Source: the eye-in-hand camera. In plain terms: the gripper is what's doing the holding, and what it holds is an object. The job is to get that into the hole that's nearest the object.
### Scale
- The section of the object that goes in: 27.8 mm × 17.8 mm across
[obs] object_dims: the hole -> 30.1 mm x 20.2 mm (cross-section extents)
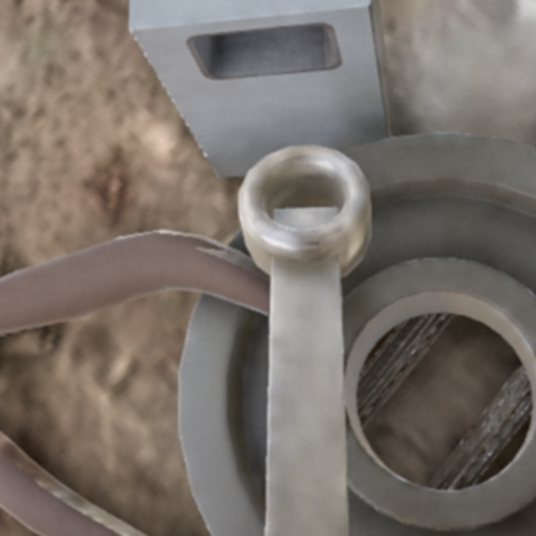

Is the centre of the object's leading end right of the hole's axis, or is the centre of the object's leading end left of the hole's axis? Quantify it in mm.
Right, 8.0 mm
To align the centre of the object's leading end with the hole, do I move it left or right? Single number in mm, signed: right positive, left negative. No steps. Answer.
-8.0
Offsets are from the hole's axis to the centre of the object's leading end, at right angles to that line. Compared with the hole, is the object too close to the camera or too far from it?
Too far
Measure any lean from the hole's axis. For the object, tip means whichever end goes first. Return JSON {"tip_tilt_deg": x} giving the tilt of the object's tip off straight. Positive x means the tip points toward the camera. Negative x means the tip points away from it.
{"tip_tilt_deg": -16.7}
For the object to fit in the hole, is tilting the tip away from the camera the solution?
No
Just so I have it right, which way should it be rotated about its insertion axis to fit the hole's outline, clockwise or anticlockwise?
Anticlockwise
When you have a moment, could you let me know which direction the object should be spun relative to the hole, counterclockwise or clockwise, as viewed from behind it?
Counterclockwise
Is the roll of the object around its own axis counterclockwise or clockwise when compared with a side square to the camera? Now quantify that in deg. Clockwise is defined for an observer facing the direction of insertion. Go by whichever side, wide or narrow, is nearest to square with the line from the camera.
Counterclockwise, 2.1°
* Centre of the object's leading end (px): (304, 164)
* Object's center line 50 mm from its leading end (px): (309, 368)
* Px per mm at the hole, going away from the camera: 2.1
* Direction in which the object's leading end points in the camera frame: [0.00, -0.78, 0.63]
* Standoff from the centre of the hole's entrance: 24.4 mm
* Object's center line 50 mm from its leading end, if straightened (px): (312, 391)
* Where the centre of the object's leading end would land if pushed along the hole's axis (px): (301, 66)
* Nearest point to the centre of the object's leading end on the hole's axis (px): (267, 152)
